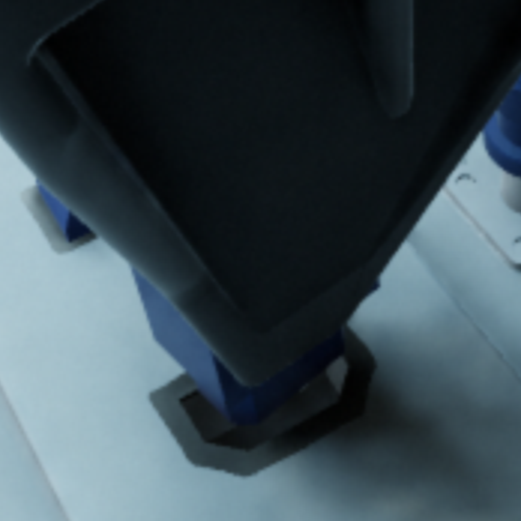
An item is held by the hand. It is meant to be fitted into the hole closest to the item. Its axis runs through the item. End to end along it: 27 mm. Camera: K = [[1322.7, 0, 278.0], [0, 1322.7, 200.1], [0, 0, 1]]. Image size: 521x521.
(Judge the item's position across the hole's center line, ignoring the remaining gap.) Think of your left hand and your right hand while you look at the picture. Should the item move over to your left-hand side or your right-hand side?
It should move over to the left-hand side.
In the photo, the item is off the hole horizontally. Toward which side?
The right side
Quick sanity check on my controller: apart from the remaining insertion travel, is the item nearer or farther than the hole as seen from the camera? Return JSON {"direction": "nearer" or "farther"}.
{"direction": "farther"}
